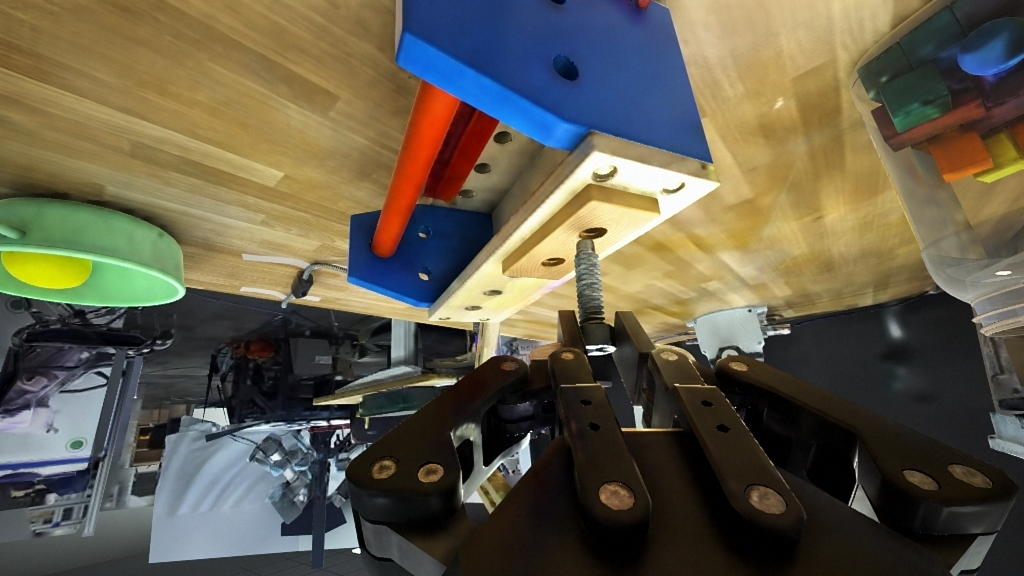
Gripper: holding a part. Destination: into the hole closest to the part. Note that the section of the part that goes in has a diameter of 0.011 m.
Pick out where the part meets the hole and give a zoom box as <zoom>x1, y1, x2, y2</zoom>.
<zoom>510, 200, 660, 350</zoom>
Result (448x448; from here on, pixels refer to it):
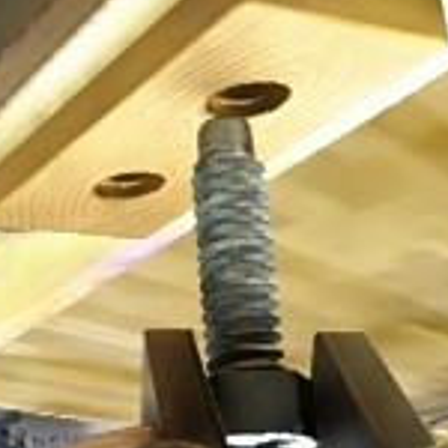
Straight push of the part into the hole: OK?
Not yet. Tilt the part's tail end 3° right and 3° farther from the camera, pivoting on its leading end. Move the part 4.4 mm right and 5.7 mm farther from the camera. Then slide it straight in.
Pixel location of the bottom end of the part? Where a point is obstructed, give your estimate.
[223, 125]
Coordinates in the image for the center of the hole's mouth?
[249, 101]
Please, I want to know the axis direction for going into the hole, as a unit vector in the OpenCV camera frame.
[-0.09, -0.94, 0.32]
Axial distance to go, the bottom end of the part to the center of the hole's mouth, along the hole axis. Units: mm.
5.9 mm
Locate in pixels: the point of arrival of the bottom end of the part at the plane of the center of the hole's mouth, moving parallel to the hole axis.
[218, 91]
